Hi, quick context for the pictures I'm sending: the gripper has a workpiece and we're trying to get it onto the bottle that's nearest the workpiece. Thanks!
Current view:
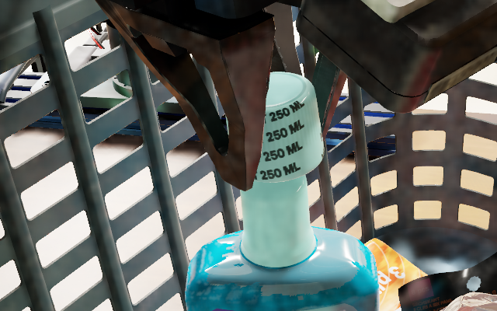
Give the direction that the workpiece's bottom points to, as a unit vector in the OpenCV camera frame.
[0.14, 0.85, 0.51]

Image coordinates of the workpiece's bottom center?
[278, 159]

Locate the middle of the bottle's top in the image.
[272, 179]

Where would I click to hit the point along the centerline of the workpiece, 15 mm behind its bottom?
[273, 123]

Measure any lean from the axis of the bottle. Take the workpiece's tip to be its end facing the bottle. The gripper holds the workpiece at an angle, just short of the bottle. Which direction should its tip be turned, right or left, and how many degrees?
Left, 3.2 degrees

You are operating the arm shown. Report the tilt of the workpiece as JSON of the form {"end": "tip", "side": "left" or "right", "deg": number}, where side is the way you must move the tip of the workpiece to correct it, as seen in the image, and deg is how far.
{"end": "tip", "side": "left", "deg": 3.2}

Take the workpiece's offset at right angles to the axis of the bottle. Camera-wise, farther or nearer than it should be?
Farther

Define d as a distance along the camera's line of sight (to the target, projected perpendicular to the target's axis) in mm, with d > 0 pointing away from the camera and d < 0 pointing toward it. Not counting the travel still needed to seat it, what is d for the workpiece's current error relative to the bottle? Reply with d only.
4

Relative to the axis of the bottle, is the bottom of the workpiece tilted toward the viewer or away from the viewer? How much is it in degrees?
2.1° toward

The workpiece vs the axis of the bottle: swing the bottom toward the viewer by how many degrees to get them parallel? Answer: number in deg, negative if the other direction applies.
-2.1

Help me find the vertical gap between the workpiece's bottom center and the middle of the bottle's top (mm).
6

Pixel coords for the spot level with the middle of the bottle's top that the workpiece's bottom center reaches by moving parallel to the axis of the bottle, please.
[279, 172]
